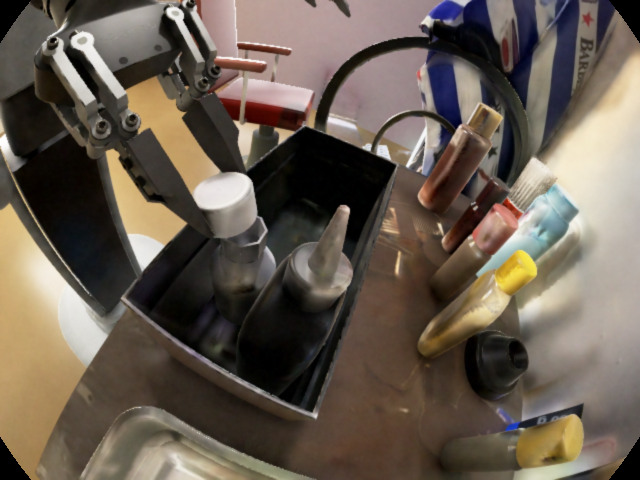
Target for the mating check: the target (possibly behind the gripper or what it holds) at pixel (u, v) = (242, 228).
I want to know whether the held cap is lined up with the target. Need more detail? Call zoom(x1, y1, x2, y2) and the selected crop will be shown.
zoom(150, 140, 290, 280)
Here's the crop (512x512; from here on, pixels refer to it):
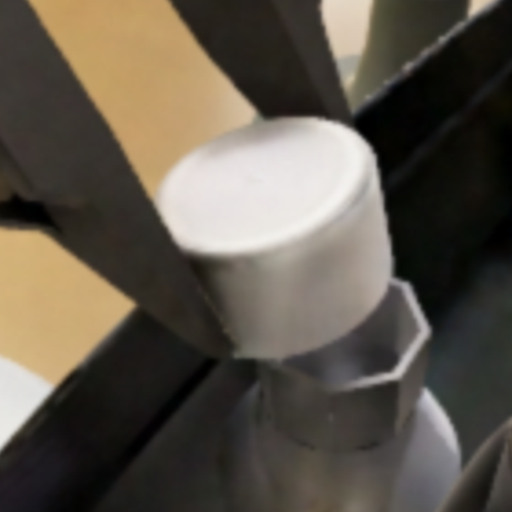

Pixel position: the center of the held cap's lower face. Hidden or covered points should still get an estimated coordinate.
(286, 281)

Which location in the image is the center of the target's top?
(340, 322)

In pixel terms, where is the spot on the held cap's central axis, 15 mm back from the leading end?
(261, 202)

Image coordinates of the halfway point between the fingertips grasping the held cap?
(306, 272)

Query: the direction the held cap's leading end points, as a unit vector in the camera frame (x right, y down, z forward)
[0.00, 0.66, 0.75]

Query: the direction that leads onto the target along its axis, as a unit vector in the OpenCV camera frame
[-0.23, 0.64, 0.73]

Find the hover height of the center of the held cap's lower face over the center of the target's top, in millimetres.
6 mm

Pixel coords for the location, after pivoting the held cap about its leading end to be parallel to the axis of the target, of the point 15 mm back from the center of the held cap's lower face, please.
(285, 204)

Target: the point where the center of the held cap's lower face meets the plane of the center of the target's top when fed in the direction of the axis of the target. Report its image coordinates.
(287, 310)

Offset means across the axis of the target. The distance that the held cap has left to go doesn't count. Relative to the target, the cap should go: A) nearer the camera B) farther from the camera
A

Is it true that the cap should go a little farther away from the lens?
No

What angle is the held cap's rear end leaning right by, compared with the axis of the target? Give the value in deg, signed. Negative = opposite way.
-13.0
